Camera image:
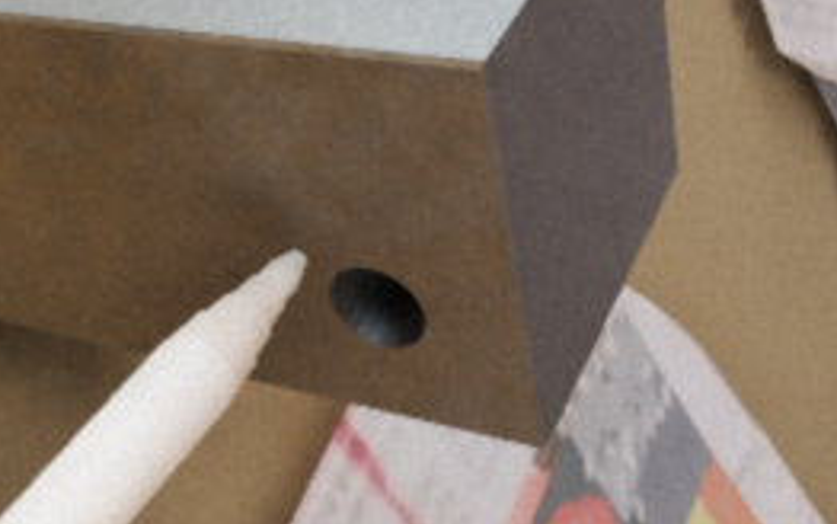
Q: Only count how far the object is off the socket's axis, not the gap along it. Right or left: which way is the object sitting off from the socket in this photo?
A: left
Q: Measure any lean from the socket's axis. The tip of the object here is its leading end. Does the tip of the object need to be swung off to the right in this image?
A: No.
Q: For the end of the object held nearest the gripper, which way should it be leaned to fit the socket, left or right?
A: right
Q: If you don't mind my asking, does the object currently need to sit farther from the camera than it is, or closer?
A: farther
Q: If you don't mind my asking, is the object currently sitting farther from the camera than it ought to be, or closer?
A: closer
